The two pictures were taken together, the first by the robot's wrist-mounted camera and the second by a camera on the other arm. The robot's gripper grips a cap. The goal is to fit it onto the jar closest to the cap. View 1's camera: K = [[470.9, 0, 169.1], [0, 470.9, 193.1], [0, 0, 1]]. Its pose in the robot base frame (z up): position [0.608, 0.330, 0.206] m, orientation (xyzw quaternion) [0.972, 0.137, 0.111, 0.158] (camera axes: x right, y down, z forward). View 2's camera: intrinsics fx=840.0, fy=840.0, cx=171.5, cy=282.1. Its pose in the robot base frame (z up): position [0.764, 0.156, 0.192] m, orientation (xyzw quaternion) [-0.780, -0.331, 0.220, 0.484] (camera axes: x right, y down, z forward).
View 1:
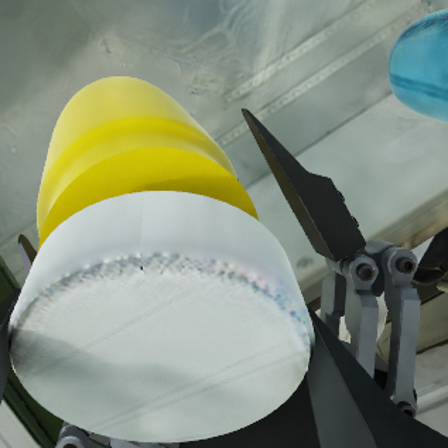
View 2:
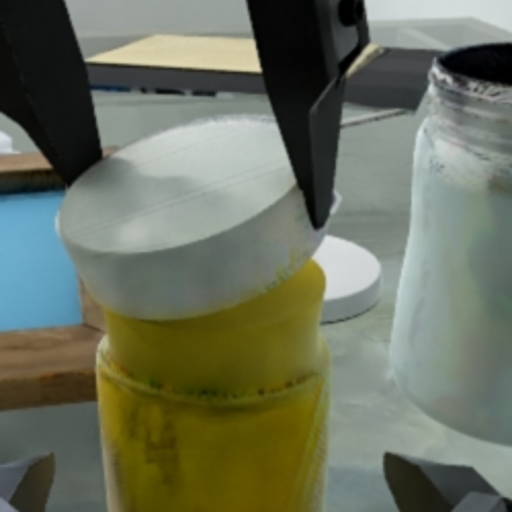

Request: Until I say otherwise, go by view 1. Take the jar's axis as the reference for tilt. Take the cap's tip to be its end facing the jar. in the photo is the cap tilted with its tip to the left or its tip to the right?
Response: right

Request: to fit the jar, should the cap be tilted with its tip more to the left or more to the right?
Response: left

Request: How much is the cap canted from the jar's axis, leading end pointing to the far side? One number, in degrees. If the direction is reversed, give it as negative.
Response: -12

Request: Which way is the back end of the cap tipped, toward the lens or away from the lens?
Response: Away from the lens

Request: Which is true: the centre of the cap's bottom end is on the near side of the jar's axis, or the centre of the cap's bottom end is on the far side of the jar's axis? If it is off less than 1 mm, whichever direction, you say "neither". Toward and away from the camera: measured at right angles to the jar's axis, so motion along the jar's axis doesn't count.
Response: Far side

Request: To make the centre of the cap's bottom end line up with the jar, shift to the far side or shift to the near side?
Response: Near side

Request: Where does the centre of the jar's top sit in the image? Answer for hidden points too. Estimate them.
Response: (154, 256)

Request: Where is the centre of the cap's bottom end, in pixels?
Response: (162, 298)

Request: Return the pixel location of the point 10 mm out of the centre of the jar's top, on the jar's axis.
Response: (160, 277)

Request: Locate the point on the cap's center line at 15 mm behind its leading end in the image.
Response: (161, 356)

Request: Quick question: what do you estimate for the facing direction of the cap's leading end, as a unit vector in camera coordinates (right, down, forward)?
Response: [0.00, -0.57, 0.82]

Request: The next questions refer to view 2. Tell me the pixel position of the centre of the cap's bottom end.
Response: (203, 239)

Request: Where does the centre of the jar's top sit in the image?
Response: (211, 276)

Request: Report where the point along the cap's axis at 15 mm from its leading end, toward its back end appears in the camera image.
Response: (184, 183)

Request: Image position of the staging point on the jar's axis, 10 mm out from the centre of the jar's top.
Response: (211, 237)

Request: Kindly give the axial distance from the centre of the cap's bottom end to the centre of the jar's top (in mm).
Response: 11.2 mm

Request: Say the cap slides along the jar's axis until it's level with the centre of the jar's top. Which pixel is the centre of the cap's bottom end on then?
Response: (203, 283)

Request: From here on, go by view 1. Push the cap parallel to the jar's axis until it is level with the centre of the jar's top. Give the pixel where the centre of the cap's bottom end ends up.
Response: (154, 272)
